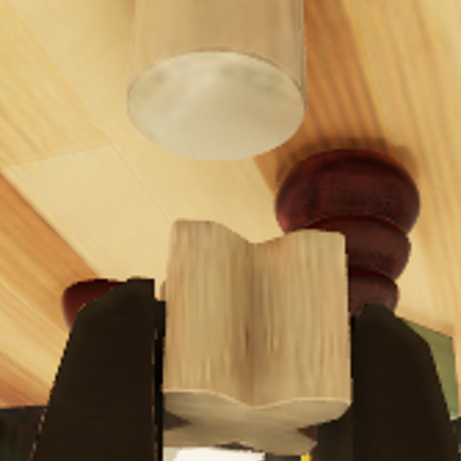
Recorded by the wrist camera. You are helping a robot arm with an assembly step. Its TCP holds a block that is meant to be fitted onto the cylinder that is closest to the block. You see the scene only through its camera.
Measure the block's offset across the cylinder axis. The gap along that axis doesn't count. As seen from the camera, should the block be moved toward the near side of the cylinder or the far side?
near
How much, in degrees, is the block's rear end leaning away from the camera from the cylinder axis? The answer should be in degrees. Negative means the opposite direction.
0.3
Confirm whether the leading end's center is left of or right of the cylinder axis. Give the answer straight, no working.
Right
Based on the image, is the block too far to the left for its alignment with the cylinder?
No
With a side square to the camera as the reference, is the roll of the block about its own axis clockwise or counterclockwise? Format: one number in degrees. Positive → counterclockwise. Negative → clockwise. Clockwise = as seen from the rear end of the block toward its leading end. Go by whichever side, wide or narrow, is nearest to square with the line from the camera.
-9.0
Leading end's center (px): [246, 267]
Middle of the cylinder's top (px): [215, 111]
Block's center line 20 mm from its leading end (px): [244, 396]
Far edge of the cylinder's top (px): [215, 163]
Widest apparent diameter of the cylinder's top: 183 px
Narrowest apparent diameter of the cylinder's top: 112 px
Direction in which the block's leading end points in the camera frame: [0.03, -0.90, 0.44]
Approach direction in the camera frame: [0.04, -0.89, 0.44]
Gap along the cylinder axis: 26 mm
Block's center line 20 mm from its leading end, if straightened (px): [243, 396]
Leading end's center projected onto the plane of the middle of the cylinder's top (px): [248, 124]
